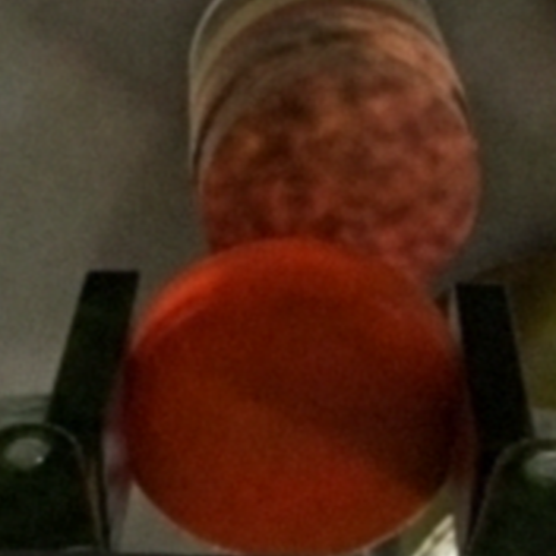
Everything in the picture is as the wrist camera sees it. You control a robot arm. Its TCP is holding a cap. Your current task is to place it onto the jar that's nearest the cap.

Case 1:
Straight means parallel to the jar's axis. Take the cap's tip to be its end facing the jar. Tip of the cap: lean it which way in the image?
Left
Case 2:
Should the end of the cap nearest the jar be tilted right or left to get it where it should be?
left
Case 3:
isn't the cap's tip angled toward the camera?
no
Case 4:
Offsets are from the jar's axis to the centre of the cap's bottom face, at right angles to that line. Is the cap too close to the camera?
No.
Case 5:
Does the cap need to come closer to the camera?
Yes.
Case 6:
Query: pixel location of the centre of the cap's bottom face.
(292, 386)
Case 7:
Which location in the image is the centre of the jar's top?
(340, 199)
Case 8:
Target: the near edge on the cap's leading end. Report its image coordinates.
(258, 238)
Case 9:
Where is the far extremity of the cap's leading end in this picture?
(323, 518)
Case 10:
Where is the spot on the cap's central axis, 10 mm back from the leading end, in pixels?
(289, 432)
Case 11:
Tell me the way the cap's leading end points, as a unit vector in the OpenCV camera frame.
[0.06, -0.54, 0.84]
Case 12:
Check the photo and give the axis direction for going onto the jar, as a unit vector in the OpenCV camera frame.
[-0.08, -0.56, 0.82]
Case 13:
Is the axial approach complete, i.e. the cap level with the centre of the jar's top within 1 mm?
no
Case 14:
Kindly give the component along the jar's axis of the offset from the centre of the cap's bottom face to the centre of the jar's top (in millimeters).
31 mm
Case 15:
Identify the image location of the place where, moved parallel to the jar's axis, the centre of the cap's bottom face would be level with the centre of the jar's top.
(271, 265)
